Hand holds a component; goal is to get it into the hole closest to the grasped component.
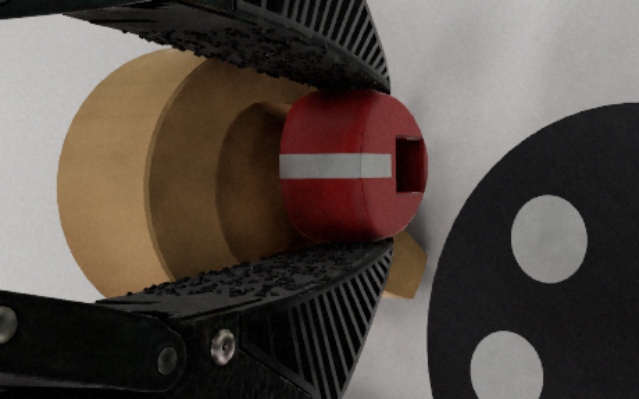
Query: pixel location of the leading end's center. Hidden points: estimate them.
(318, 166)
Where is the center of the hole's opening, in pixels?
(286, 187)
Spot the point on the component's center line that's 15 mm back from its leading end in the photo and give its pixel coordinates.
(382, 165)
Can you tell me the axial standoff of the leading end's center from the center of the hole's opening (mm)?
6.4 mm
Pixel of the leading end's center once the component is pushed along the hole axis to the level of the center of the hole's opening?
(297, 166)
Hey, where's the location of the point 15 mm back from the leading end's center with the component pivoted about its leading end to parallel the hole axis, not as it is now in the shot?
(372, 166)
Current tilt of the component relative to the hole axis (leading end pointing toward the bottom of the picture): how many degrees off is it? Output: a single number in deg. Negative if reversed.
1
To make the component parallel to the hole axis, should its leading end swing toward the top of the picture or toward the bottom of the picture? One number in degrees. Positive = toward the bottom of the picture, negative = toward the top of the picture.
-1
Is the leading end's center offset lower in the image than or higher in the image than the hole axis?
higher
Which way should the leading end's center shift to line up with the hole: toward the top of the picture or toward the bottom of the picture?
down
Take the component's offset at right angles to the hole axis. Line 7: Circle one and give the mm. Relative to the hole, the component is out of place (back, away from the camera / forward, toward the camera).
Back, away from the camera, 2.9 mm
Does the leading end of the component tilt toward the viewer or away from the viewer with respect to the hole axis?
toward
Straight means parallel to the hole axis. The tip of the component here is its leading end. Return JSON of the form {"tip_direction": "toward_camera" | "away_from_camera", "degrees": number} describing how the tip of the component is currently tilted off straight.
{"tip_direction": "toward_camera", "degrees": 14}
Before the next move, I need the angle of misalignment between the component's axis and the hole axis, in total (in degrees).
14°
